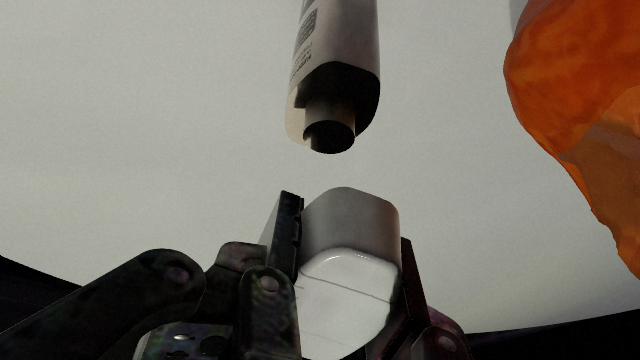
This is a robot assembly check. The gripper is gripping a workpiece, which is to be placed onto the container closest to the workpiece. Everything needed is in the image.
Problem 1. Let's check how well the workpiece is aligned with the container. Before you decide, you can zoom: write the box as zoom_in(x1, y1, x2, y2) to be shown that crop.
zoom_in(180, 10, 530, 360)
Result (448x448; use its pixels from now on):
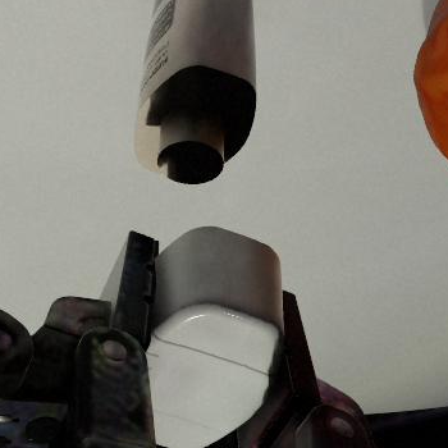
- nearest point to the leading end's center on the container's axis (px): (182, 305)
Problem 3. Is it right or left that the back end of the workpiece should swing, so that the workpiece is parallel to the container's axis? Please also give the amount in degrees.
right, 1°
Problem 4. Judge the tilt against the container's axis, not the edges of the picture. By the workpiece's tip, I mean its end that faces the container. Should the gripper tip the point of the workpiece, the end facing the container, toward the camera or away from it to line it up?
Toward the camera
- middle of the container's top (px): (190, 164)
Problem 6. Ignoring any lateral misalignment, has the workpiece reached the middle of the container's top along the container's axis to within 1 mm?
no
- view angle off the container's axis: 50°
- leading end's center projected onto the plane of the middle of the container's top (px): (205, 163)
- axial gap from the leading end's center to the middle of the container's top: 42 mm
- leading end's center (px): (200, 305)
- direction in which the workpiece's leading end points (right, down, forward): [0.07, -0.60, 0.80]
